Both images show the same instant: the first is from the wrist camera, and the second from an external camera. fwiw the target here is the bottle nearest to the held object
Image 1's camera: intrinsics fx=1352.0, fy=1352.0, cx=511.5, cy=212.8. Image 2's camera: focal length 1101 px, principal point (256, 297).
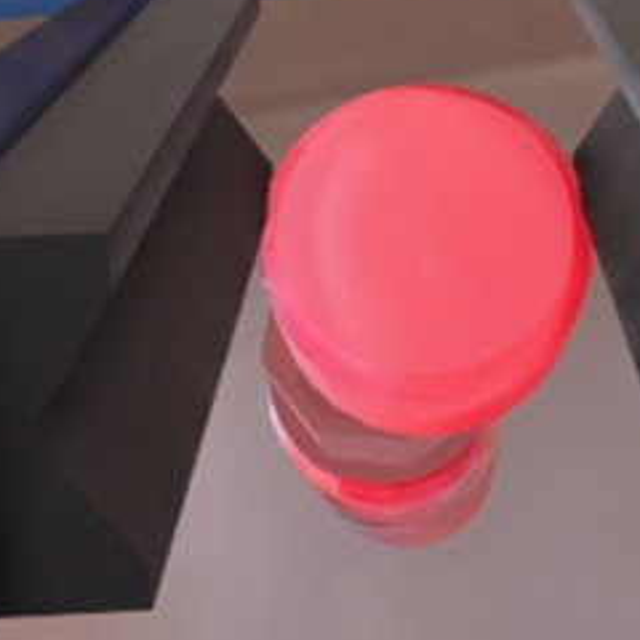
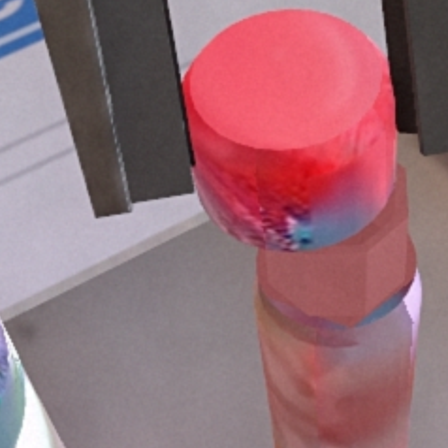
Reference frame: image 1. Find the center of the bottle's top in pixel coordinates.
(373, 330)

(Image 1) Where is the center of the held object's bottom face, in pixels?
(428, 288)

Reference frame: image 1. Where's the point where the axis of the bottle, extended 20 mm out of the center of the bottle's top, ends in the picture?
(359, 275)

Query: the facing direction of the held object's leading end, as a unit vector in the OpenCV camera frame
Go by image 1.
[-0.05, 0.32, 0.95]

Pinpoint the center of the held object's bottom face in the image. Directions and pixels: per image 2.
(295, 171)

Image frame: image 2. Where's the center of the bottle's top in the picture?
(334, 194)

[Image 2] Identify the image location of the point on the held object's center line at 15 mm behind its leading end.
(287, 99)

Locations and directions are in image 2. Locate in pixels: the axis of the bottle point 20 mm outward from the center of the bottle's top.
(331, 103)

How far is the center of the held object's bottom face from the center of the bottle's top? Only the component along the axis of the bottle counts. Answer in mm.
9 mm

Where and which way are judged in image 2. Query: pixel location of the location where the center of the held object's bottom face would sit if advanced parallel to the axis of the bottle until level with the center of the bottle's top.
(297, 208)

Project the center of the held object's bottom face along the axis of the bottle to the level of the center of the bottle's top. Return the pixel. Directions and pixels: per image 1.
(430, 311)

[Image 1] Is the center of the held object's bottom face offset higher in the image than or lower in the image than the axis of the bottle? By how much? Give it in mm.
higher, 2 mm

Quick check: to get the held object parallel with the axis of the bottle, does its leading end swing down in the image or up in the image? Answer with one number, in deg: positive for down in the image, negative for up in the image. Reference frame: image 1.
0
